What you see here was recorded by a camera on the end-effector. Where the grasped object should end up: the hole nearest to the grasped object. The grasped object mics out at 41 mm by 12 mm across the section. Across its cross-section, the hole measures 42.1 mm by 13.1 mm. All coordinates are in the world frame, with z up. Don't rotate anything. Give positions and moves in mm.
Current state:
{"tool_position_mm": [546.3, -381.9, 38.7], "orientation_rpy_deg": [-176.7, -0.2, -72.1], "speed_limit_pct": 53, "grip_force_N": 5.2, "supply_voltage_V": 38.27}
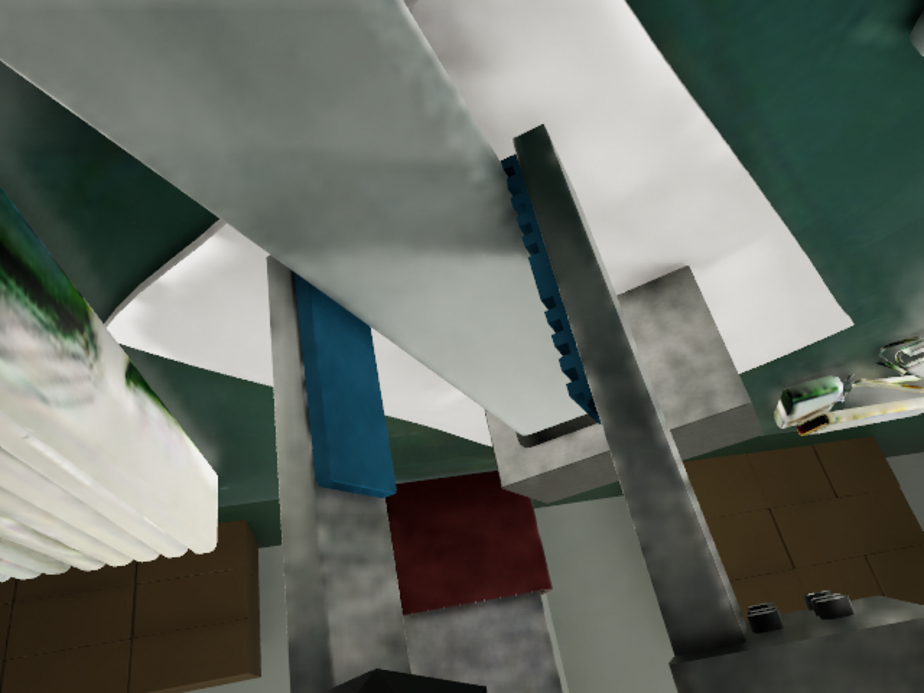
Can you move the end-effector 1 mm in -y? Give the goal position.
[546.3, -382.9, 38.7]
